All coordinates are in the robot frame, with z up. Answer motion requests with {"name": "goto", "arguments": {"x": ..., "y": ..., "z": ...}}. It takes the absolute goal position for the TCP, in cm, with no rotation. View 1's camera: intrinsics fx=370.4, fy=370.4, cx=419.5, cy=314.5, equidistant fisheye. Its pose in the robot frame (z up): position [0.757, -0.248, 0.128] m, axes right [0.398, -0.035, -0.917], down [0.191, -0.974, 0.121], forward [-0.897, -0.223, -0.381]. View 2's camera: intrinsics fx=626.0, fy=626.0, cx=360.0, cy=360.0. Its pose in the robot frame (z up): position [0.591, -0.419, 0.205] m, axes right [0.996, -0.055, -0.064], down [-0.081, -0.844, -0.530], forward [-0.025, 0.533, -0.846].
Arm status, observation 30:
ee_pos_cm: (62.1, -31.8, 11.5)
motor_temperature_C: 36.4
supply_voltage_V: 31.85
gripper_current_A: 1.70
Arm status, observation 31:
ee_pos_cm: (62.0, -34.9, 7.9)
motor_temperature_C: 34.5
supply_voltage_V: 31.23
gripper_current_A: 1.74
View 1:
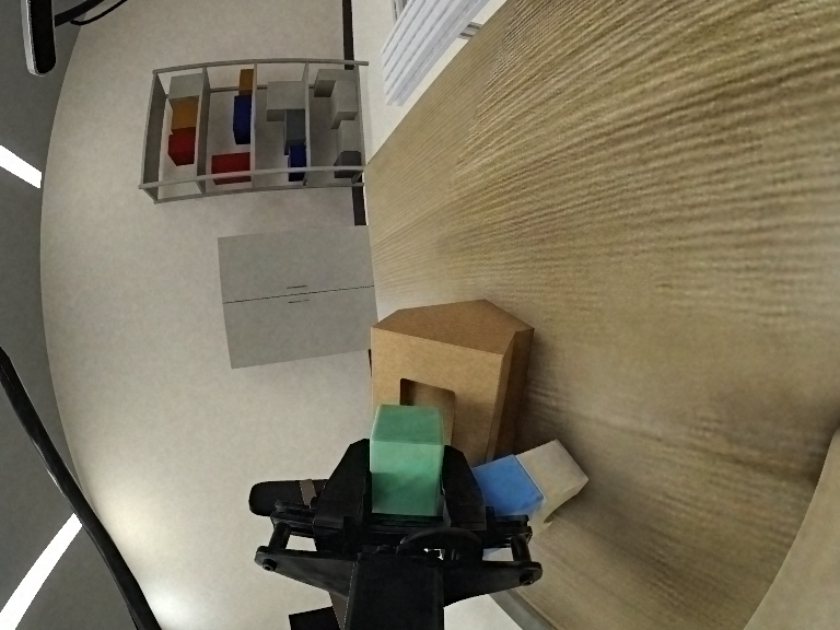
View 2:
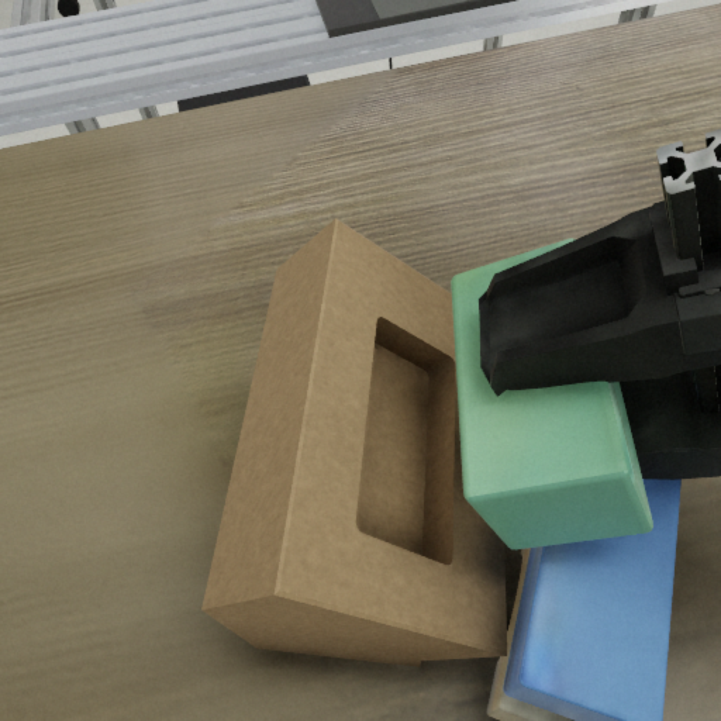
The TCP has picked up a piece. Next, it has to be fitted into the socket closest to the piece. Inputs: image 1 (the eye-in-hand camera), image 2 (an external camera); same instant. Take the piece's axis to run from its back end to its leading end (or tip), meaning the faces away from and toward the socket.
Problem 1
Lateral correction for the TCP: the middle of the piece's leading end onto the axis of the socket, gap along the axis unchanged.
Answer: {"name": "goto", "arguments": {"x": 62.0, "y": -34.9, "z": 7.9}}

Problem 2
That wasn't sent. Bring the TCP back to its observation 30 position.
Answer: {"name": "goto", "arguments": {"x": 62.1, "y": -31.8, "z": 11.5}}

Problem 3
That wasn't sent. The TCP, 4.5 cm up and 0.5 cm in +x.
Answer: {"name": "goto", "arguments": {"x": 62.5, "y": -34.9, "z": 12.4}}

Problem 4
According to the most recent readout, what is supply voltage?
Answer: 31.23 V
